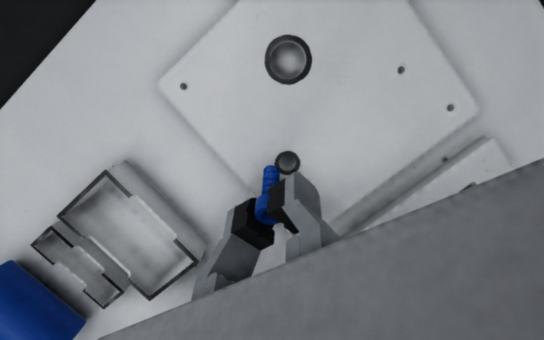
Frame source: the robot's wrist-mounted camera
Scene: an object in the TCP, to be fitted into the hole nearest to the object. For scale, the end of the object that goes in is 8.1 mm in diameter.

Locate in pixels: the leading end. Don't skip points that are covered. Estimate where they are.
(271, 171)
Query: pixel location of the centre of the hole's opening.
(287, 163)
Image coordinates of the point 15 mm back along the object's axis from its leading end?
(270, 193)
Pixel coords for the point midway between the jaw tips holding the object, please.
(272, 196)
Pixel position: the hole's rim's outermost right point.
(296, 163)
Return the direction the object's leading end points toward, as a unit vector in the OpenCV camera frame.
[0.04, -0.69, 0.72]
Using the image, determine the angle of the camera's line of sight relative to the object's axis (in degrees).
44
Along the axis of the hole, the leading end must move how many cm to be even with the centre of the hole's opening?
Hard to tell from nearly end-on: roughly 0.00 to 1.40 cm. A look from the side would help.
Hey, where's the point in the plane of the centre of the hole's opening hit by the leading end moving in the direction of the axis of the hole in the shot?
(271, 168)
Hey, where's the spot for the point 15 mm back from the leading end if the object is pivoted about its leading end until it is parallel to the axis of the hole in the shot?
(270, 180)
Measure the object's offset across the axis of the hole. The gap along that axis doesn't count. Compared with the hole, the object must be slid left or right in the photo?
Right
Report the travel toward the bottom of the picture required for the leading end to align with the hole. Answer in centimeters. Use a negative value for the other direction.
-0.31
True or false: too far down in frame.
True
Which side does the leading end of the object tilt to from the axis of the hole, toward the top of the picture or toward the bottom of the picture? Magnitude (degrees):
28° up
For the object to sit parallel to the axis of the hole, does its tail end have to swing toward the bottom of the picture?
no
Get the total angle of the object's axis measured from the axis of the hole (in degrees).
28
